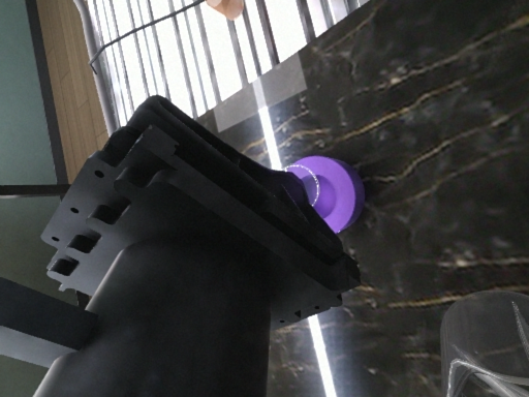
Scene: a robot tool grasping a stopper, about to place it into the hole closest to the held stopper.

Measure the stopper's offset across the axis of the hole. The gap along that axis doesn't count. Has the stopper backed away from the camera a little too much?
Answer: Yes
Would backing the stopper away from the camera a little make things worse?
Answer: Yes
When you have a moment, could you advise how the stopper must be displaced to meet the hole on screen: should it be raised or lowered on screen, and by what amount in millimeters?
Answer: Lowered, 8 mm
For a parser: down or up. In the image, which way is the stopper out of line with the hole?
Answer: up
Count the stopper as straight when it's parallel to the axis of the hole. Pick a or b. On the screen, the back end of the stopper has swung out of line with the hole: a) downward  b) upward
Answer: a
